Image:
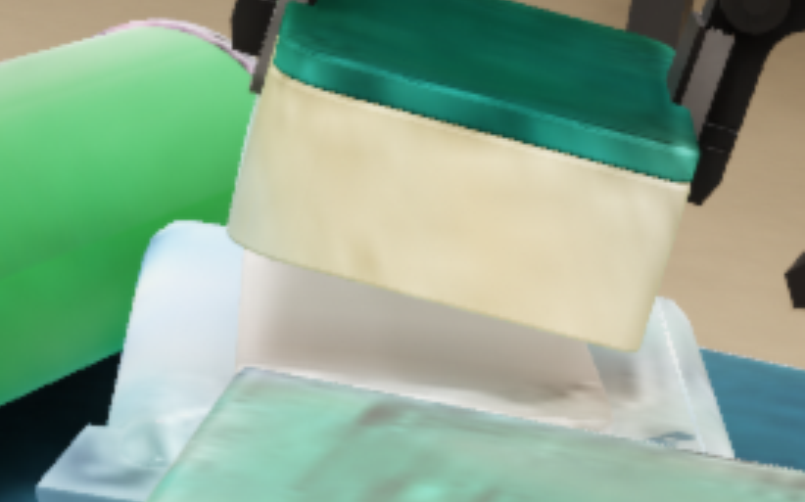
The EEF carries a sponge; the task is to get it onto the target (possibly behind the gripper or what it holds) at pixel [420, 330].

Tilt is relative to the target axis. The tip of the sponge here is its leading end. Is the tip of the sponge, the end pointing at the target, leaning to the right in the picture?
No
